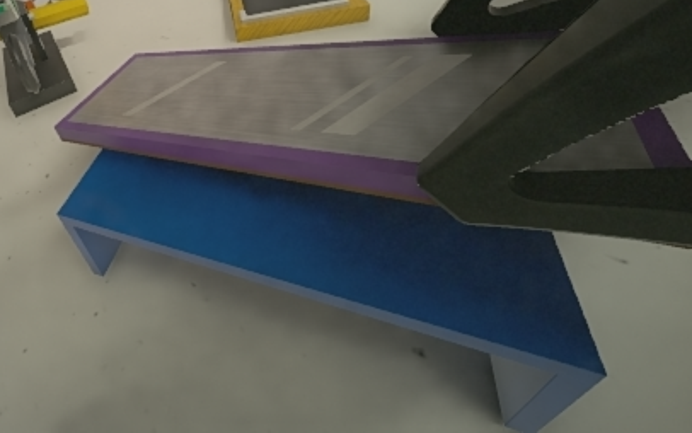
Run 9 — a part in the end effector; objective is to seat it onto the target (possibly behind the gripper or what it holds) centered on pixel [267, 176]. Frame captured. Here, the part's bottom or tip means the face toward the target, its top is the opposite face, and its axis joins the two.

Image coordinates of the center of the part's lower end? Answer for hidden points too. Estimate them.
x=267, y=108
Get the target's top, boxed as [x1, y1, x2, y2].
[55, 99, 611, 378]
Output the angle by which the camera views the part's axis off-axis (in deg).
55°
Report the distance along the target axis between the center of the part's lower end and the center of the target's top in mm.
15.4 mm
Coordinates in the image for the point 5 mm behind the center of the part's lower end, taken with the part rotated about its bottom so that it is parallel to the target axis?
x=267, y=98
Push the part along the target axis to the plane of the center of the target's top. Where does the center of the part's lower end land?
x=270, y=137
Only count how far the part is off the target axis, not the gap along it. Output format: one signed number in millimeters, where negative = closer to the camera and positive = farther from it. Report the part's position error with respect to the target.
20.6
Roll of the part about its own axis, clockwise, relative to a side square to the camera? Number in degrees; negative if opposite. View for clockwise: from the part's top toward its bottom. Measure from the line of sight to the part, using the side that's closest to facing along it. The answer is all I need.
26
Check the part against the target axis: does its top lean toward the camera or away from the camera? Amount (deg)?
Away, 5°
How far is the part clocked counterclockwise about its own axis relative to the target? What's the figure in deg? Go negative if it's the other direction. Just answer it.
-7
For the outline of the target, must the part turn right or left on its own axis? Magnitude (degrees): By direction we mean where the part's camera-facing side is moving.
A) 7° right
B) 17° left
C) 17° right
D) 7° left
A
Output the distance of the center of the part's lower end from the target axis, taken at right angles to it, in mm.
20.8 mm
